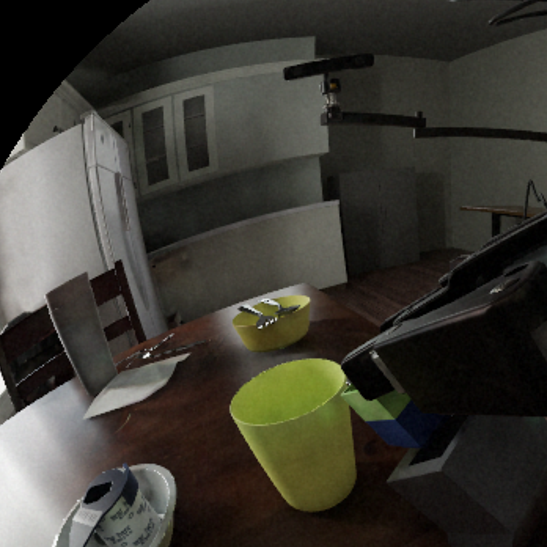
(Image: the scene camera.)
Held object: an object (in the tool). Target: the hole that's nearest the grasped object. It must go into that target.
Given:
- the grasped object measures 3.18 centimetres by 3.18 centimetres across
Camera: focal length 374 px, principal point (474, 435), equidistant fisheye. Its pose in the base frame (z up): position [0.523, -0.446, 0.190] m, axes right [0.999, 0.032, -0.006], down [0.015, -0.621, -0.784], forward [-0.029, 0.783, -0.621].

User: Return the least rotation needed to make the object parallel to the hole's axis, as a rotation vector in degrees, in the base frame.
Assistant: [-6, -9, -4]

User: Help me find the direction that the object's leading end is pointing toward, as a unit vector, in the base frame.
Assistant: [0.55, 0.01, -0.84]

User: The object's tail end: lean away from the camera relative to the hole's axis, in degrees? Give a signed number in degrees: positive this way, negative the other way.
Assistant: -11

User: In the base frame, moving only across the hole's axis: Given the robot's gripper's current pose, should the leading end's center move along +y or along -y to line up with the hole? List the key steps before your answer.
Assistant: Move down in the image ≈ -1.7 mm, along [-0.67, -0.53, -0.52]
Move farther from the camera ≈ -12.0 mm, along [-0.33, 0.84, -0.43]
y: -1.7 × -0.53 + -12.0 × 0.84 = -9.2 mm
Answer: -y

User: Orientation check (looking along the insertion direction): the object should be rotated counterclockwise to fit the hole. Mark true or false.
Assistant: True

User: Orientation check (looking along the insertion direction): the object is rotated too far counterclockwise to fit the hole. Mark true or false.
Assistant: False

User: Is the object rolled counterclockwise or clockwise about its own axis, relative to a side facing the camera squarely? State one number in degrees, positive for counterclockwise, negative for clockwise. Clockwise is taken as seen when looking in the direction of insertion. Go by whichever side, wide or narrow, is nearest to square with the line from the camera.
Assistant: +25

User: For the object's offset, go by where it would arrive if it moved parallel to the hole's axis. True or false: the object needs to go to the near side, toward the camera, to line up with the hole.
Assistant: True

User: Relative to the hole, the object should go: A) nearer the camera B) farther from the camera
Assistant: A

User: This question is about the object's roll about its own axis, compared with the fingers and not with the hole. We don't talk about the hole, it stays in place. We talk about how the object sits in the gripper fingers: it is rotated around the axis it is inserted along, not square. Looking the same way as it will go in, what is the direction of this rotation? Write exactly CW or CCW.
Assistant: CW

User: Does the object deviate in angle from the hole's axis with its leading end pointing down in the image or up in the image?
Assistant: Down
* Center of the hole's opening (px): (440, 437)
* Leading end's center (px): (426, 429)
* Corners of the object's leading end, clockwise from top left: (426, 411), (456, 409), (427, 449), (399, 447)
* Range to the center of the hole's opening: 18.6 cm
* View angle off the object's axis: 65°
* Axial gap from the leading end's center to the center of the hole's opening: 4.7 mm
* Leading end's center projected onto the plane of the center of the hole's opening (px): (433, 435)
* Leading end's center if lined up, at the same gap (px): (433, 430)
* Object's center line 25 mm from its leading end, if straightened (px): (392, 396)
